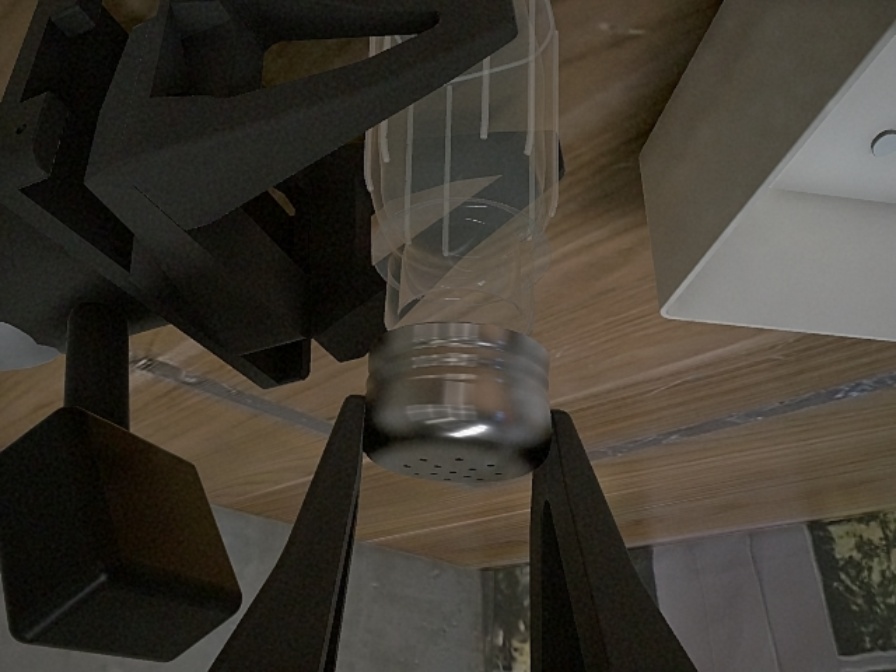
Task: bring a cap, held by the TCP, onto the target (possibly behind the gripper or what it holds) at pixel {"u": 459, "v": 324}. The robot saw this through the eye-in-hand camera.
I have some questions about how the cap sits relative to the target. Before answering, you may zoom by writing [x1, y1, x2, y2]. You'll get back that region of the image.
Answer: [230, 110, 640, 520]
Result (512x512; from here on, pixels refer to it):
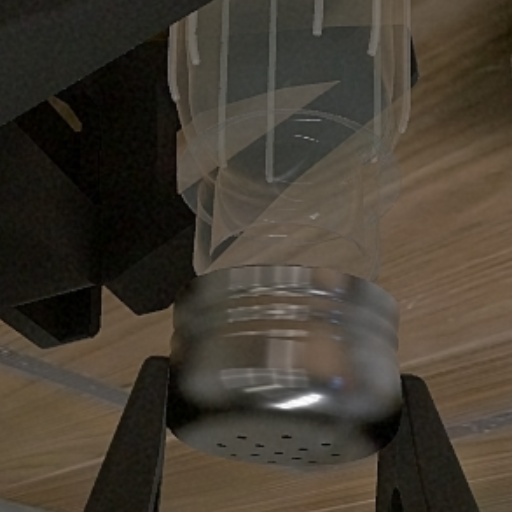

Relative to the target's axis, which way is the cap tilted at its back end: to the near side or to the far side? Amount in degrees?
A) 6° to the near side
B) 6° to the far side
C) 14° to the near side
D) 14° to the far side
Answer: B

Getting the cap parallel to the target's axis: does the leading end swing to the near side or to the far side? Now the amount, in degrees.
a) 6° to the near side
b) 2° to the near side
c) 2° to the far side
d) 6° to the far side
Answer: d

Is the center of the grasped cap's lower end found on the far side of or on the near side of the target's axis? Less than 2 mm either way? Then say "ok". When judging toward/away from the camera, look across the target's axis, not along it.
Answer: near side

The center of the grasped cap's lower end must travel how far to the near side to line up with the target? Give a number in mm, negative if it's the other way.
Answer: -5.5

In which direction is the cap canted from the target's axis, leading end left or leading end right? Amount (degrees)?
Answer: right, 1°

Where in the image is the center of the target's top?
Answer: [287, 267]

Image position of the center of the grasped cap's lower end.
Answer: [286, 310]

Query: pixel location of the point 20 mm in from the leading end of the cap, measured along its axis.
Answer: [279, 443]

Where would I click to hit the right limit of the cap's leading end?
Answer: [399, 315]

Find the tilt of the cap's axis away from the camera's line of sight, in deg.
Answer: 69°

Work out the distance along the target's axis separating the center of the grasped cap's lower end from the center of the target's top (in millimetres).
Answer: 10.4 mm

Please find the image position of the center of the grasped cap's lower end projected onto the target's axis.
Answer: [285, 326]

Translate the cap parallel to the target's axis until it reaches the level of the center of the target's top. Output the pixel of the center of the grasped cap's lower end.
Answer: [287, 249]
